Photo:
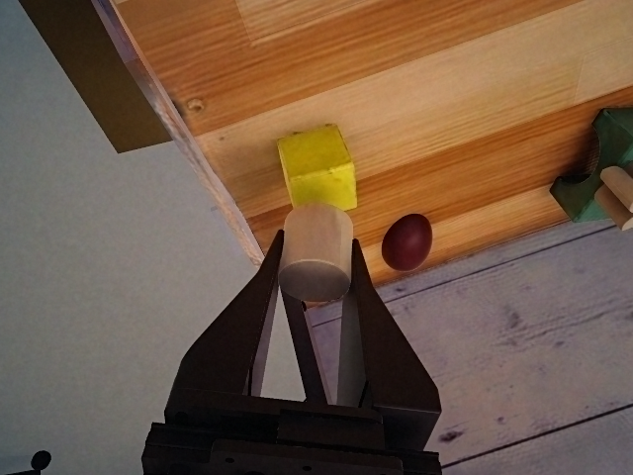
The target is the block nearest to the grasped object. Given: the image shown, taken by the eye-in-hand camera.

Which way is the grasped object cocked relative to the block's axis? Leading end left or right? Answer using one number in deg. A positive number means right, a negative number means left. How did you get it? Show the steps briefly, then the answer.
Leading end at (318,225)
20 mm back along its center line: (315,262)
If it were straight, that would be at (331,261)
The difference has a component of 14.8 px left
At about 2.51 px/mm, that's 14.8 / 2.51 = 5.9 mm
Its rear end leans asin(5.9 / 20) = 17° that way, so its leading end points right
=> 17
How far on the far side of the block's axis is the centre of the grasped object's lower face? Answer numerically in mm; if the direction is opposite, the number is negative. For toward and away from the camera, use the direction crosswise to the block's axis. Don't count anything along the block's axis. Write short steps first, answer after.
Leading end at (318,225), block at (325,195)
Gap along the axis ≈ 16.4 mm
Pushed straight on, it lands at (310,198)
Its miss has a component of 2.7 px toward the camera
Scale that way ≈ 1.54 px/mm
Offset = 2.7 / 1.54 = 1.8 mm
=> -1.8
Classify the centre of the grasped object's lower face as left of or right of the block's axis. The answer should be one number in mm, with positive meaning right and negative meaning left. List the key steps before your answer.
Leading end at (318,225), block at (325,195)
Gap along the axis ≈ 16.4 mm
Pushed straight on, it lands at (310,198)
Its miss has a component of 15.0 px left
Scale that way ≈ 2.24 px/mm
Offset = 15.0 / 2.24 = 6.7 mm
=> -6.7
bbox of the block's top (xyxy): [288, 164, 358, 224]
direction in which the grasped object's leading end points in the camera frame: [0.07, -0.76, 0.64]
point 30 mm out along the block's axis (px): (343,246)
